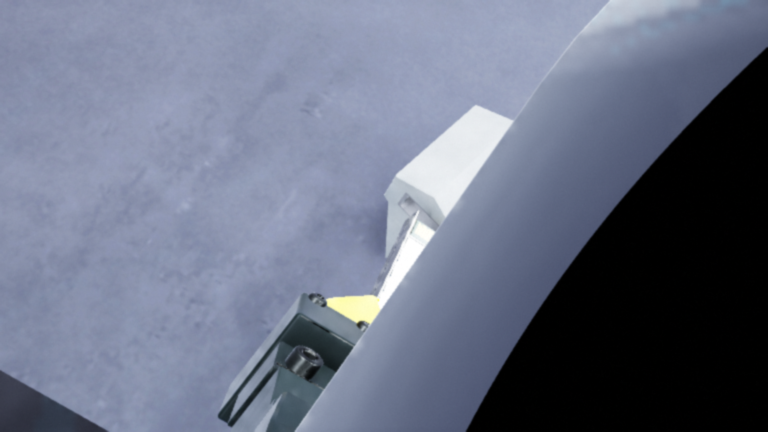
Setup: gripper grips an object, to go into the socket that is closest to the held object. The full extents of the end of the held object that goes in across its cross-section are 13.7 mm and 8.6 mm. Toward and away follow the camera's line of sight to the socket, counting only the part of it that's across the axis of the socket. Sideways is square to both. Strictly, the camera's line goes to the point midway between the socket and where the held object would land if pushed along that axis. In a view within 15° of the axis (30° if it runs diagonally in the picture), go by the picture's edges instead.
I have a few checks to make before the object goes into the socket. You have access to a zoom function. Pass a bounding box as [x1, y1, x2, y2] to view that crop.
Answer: [360, 140, 510, 290]
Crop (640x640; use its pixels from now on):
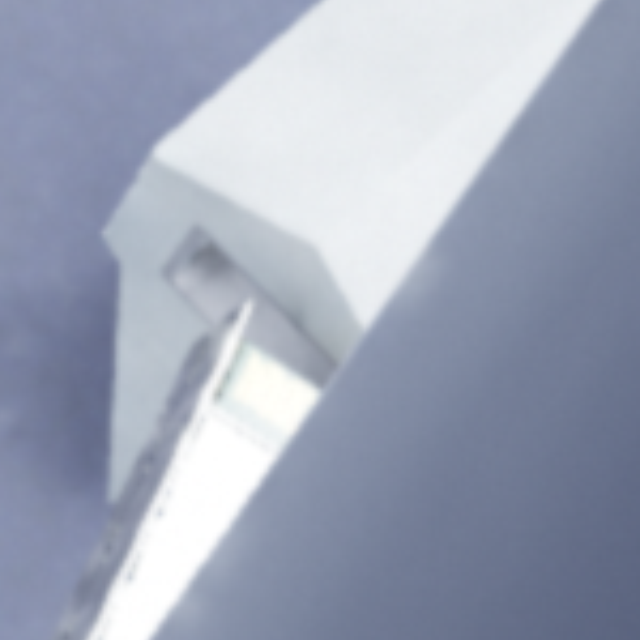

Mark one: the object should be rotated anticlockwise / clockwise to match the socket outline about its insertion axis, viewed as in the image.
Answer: anticlockwise

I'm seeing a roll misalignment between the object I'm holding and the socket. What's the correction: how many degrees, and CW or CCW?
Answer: 8° CCW
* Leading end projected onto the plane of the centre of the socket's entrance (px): (326, 334)
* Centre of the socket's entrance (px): (252, 324)
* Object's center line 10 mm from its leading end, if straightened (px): (208, 448)

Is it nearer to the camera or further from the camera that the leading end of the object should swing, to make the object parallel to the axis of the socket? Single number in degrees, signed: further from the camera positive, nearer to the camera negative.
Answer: -10

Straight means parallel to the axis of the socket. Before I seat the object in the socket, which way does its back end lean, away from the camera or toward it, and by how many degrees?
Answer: Toward the camera, by 10 degrees.
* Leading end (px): (297, 362)
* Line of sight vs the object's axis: 56°

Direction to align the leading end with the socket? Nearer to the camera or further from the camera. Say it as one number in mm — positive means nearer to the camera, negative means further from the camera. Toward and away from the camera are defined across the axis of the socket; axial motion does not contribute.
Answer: -7.8

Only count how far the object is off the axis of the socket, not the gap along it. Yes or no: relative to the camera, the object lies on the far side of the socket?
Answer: No
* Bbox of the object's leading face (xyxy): [196, 288, 401, 431]
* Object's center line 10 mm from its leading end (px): (250, 467)
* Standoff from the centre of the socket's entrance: 3.3 mm

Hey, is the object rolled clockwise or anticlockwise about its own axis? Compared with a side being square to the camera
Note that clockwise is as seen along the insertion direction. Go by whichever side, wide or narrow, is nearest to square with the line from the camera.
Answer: Clockwise
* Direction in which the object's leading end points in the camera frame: [0.38, -0.75, 0.55]
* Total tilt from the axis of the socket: 20°
